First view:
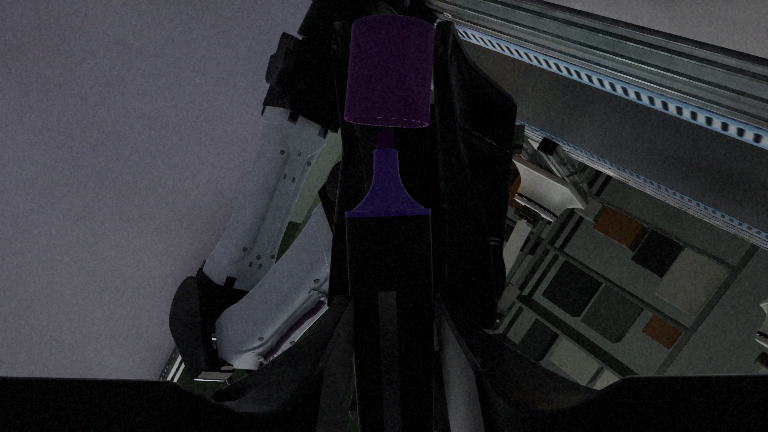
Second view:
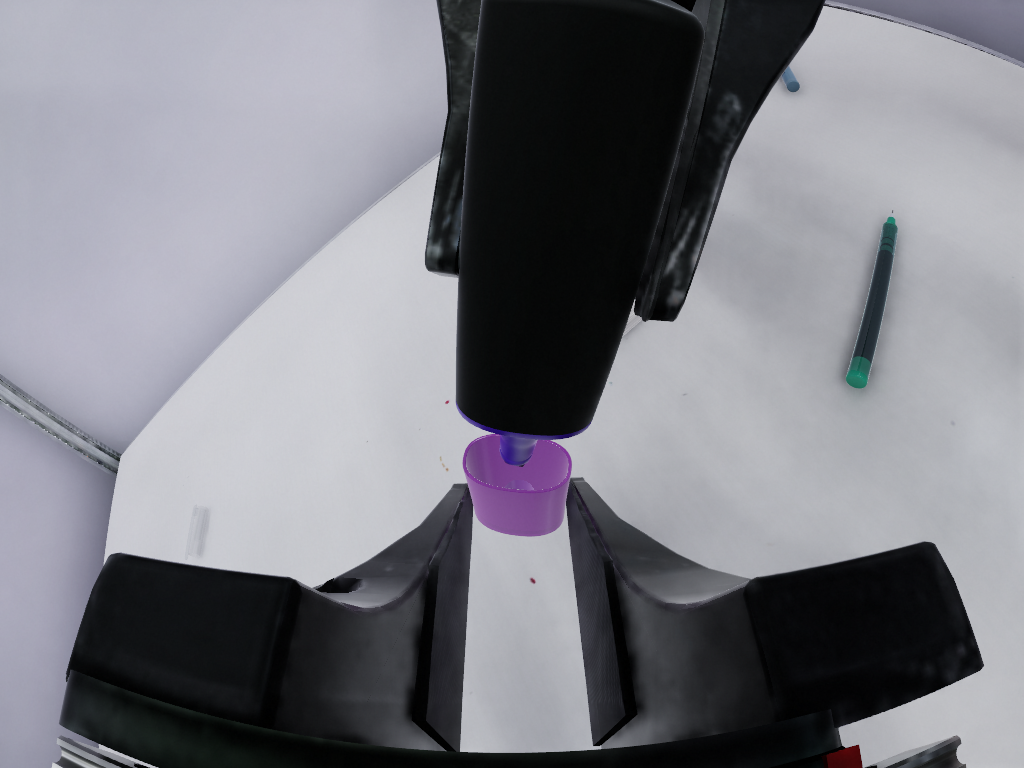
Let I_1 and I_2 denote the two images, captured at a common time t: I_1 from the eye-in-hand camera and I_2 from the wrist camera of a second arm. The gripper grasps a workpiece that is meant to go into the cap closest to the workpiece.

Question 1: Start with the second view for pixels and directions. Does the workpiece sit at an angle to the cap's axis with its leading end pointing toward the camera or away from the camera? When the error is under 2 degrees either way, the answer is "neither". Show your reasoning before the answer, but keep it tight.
Leading end at (514, 464)
50 mm back along its center line: (541, 317)
If it were straight, that would be at (504, 313)
The difference has a component of 4.2 px toward the camera
At about 4.3 px/mm, that's 4.2 / 4.3 = 1.0 mm
Its rear end leans asin(1.0 / 50) = 1° that way, so its leading end points away from the camera
Answer: neither
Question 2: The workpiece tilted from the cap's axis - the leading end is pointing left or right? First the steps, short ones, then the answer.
Leading end at (514, 464)
50 mm back along its center line: (541, 317)
If it were straight, that would be at (504, 313)
The difference has a component of 36.7 px right
At about 6.16 px/mm, that's 36.7 / 6.16 = 6.0 mm
Its rear end leans asin(6.0 / 50) = 7° that way, so its leading end points left
Answer: Left
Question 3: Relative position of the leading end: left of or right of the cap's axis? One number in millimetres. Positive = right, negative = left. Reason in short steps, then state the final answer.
Leading end at (514, 464), cap at (517, 461)
Gap along the axis ≈ 2.1 mm
Pushed straight in, it lands at (514, 468)
Its miss has a component of 3.1 px left
Scale that way ≈ 4.1 px/mm
Offset = 3.1 / 4.1 = 0.8 mm
Answer: -0.8
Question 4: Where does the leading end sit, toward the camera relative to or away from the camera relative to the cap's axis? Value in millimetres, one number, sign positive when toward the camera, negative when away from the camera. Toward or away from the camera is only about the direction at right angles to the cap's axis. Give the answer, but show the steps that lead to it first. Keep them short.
The second view: leading end at (514, 464), cap at (517, 461)
The first view: leading end at (385, 129), cap at (386, 122)
Let g be the gap along the axis, d the offset away from the second view's camera, and s the offset to the right in the second view
s ≈ -0.7 mm
In the second view it looks -0.5 mm out along the axis: 0.49 g + 0.87 d + 0.01 s = -0.5
In the first view it looks 2.4 mm out along the axis: 0.99 g - 0.16 d - 0.05 s = 2.4
Solving: g = 2.1 mm, d = -1.8 mm
Answer: +1.8
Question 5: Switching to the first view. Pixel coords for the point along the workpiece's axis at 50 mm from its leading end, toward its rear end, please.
(390, 284)
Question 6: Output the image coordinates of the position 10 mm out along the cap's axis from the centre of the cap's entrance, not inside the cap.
(383, 153)
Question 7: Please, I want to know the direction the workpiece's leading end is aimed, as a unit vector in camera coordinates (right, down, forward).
[-0.04, -1.00, -0.02]
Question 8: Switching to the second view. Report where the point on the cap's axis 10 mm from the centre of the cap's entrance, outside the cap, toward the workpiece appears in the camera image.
(515, 440)
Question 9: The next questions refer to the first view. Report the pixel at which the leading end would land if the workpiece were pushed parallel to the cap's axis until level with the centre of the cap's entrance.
(385, 123)
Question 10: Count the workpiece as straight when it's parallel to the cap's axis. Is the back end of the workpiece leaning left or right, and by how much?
Right, 7°
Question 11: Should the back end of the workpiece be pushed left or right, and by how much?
Left, 7°
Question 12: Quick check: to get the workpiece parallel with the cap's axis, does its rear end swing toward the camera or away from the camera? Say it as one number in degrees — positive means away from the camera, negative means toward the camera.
+1
